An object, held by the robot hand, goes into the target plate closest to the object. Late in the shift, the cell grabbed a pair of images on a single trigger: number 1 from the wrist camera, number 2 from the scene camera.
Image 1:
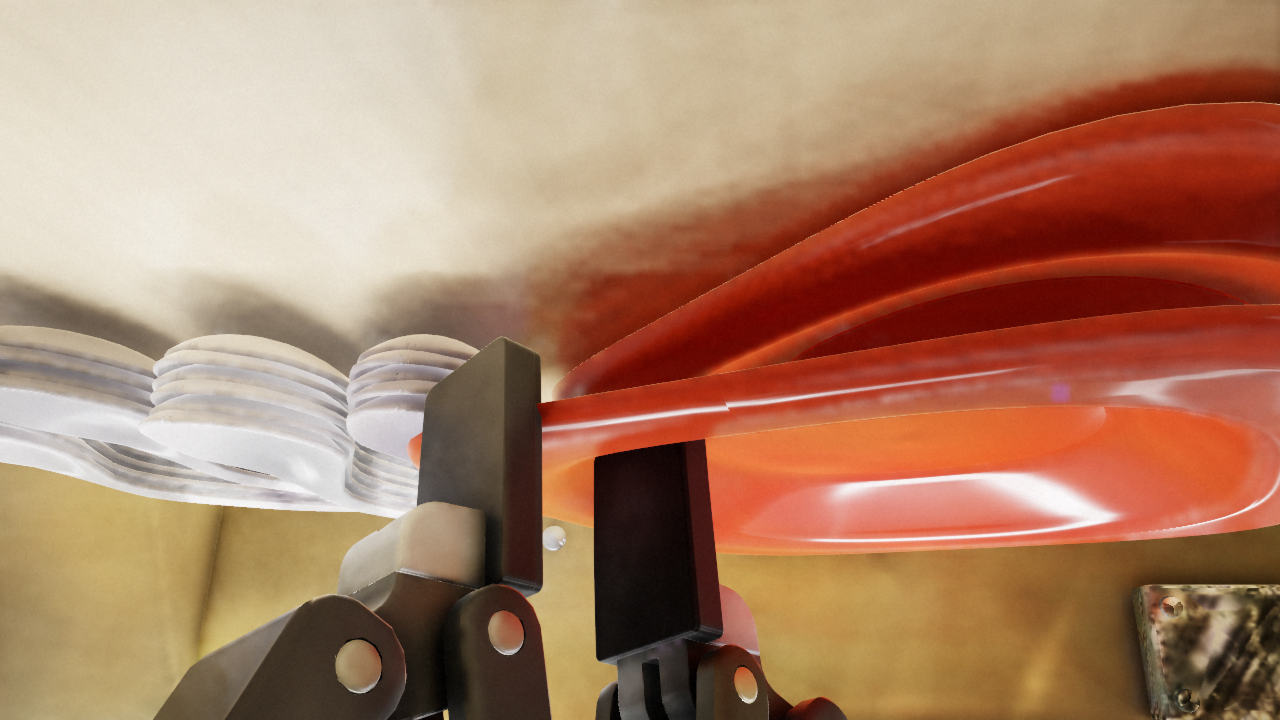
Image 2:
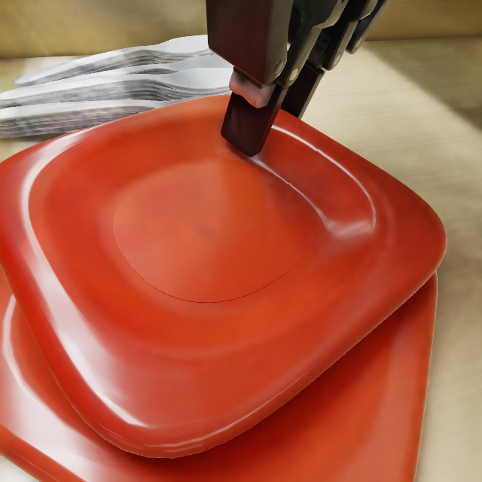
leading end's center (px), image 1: (885, 426)
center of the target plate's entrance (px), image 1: (1014, 409)
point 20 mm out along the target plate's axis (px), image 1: (1027, 509)
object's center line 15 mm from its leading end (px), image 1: (891, 501)
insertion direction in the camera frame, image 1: [0.02, -0.94, 0.33]
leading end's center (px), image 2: (213, 222)
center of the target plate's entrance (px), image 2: (220, 276)
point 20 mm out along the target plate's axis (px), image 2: (221, 240)
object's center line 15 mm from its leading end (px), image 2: (213, 194)
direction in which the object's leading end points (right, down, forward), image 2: [-0.06, 0.69, 0.72]
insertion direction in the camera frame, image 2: [-0.07, 0.69, 0.72]
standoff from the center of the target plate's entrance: 3.8 mm
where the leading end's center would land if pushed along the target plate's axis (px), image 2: (213, 228)
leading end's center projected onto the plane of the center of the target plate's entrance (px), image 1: (884, 408)
